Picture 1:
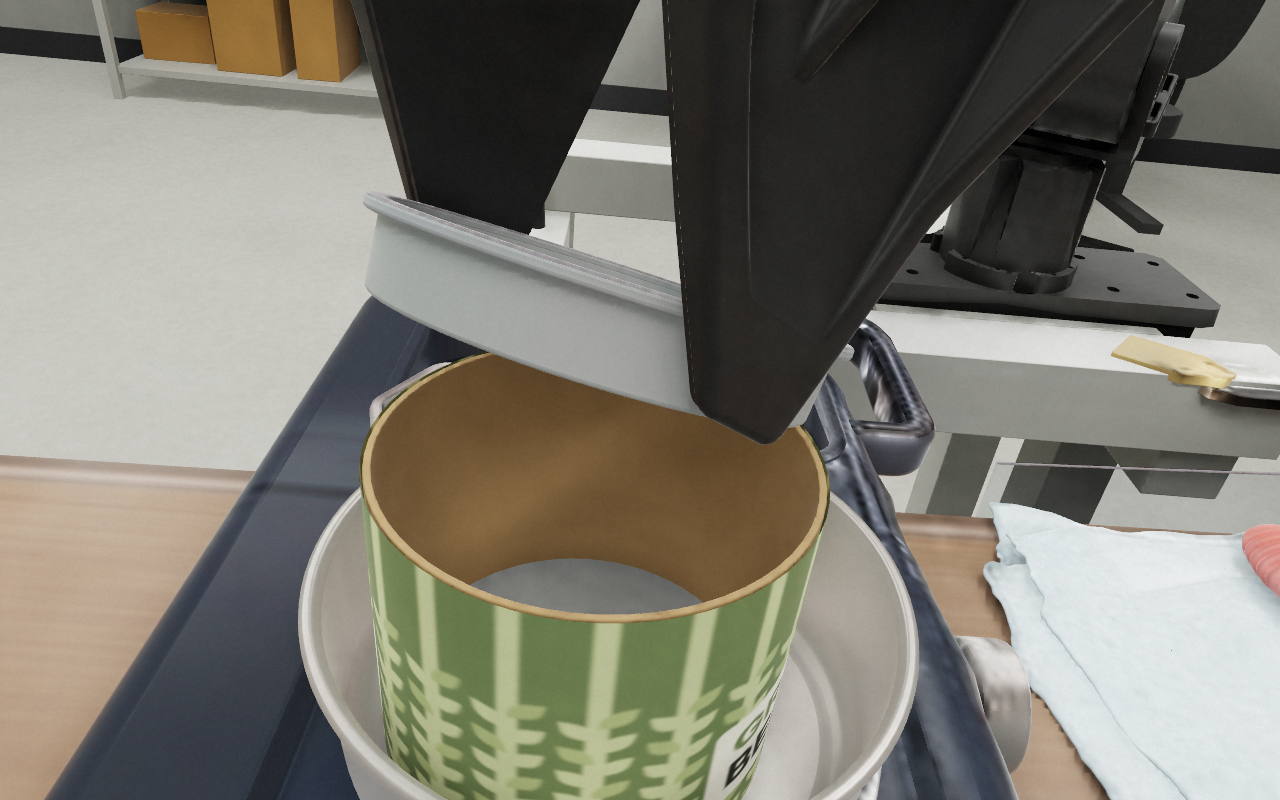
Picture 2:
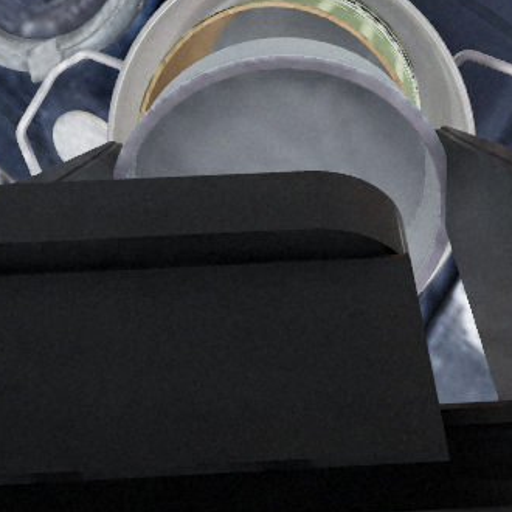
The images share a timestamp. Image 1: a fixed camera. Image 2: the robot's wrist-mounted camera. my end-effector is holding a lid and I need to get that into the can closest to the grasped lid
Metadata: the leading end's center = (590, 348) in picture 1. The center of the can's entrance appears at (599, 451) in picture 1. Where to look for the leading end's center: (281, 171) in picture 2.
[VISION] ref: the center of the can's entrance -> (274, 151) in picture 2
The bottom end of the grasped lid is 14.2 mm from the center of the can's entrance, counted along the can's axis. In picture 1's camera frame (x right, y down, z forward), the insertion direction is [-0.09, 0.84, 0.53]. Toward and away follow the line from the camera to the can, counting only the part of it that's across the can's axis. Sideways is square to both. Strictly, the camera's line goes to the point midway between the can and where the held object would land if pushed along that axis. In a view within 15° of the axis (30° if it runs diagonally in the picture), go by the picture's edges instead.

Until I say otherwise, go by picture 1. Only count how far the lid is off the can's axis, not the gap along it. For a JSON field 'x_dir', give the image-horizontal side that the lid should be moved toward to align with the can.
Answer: right
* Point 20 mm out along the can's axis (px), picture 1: (610, 321)

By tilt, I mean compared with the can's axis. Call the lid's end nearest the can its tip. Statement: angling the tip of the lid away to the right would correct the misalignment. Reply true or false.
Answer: true

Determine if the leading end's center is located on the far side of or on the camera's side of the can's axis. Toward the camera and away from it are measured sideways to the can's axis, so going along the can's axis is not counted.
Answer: Far side

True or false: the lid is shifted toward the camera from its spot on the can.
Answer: False

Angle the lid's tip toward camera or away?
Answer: away

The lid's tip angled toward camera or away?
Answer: toward
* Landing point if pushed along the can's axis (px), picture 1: (584, 437)
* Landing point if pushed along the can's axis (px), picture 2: (291, 150)
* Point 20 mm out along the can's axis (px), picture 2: (256, 180)

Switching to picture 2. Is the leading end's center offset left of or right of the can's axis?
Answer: Right
